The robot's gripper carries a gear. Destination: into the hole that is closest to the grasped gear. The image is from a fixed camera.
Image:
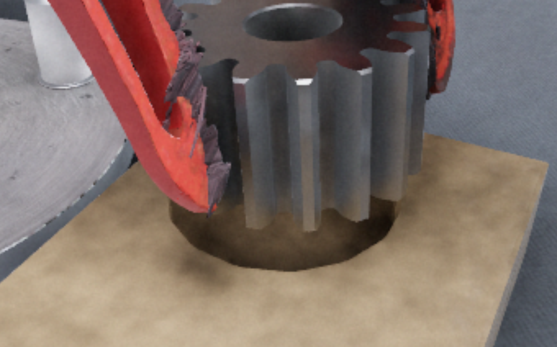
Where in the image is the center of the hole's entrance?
(283, 190)
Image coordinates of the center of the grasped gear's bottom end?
(298, 159)
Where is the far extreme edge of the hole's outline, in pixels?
(284, 127)
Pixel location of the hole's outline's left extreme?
(167, 190)
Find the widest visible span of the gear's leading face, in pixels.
243 px
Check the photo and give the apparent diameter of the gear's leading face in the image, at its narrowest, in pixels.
130 px
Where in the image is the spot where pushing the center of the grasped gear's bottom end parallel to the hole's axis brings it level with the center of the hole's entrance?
(297, 203)
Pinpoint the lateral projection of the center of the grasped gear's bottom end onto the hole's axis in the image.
(283, 147)
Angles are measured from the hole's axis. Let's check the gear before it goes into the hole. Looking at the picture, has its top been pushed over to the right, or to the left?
Left
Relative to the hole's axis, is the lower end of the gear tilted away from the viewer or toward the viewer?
Toward
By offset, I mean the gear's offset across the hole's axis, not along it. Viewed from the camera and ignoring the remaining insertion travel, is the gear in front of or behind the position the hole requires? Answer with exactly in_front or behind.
in_front
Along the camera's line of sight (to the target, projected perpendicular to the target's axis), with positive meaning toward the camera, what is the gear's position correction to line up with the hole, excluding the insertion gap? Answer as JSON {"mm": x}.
{"mm": -3.8}
